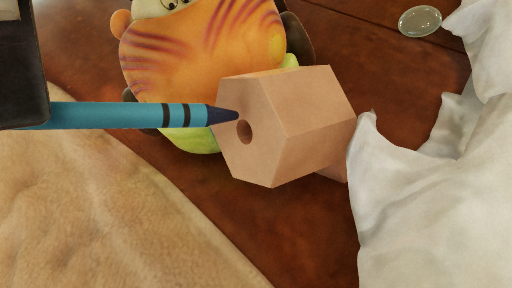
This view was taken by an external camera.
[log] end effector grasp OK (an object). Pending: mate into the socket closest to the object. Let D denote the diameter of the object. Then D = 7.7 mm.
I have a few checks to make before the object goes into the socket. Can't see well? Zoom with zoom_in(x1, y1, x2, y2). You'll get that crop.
zoom_in(130, 40, 250, 160)
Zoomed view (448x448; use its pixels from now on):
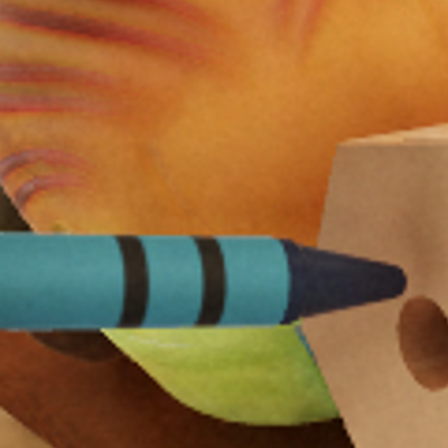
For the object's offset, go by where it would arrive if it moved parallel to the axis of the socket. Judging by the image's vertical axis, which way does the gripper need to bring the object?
Down
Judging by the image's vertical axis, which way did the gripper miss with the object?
Up
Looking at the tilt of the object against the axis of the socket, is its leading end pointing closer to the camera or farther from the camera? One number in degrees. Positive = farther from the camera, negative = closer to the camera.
-9
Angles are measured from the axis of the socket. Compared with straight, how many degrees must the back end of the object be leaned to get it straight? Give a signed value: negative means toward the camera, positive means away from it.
-9°
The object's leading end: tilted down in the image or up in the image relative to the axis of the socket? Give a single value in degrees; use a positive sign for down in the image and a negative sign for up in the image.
12
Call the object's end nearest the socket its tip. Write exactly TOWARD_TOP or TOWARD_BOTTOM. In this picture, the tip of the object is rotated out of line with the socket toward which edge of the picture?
TOWARD_BOTTOM
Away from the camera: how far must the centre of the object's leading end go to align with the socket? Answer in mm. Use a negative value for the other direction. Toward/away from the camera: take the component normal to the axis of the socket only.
1.9
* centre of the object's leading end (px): (403, 281)
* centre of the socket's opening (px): (426, 343)
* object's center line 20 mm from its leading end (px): (187, 281)
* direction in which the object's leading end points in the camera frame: [0.88, -0.03, 0.47]
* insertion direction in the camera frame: [0.77, -0.23, 0.60]
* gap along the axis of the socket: 2.2 mm
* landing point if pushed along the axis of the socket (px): (422, 277)
